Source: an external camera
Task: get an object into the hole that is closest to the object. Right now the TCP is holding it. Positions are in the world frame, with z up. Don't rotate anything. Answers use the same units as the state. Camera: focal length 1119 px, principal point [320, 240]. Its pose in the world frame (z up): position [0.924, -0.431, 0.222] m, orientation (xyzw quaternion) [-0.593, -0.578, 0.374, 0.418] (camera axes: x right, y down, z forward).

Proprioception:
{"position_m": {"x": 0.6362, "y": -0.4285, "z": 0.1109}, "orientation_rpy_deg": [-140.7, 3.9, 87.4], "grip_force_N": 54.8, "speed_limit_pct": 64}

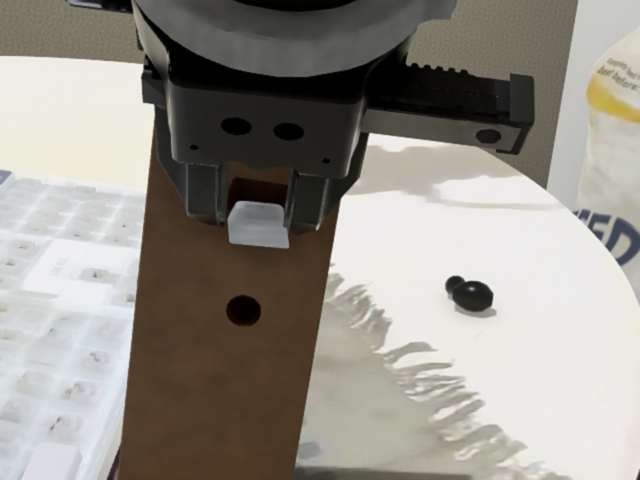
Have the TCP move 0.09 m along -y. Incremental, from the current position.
{"x": 0.0000, "y": -0.0900, "z": 0.0000}
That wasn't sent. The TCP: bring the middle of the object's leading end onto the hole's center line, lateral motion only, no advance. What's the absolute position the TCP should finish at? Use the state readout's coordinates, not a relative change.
{"x": 0.6362, "y": -0.4285, "z": 0.1115}
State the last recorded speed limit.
64%
